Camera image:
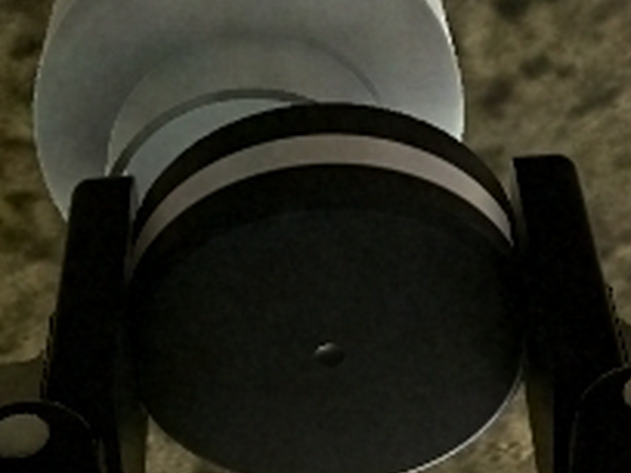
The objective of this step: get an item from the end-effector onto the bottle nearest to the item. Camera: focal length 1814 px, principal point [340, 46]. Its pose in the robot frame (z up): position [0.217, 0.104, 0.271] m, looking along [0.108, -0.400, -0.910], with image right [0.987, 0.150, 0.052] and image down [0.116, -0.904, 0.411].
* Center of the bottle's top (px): [251, 223]
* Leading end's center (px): [324, 254]
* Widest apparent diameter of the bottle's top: 301 px
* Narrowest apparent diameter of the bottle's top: 259 px
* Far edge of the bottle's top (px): [258, 349]
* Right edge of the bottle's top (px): [401, 215]
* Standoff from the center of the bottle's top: 6.6 mm
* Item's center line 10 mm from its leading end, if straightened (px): [328, 307]
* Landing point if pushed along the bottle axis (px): [321, 222]
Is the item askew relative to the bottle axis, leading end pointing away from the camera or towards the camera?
Towards
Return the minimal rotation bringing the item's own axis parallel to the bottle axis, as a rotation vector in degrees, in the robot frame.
[-11, -1, 0]
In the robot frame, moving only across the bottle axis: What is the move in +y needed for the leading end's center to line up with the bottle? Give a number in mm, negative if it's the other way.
-1.0
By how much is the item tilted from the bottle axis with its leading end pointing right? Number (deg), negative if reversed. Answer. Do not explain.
0.8
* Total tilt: 10.9 degrees
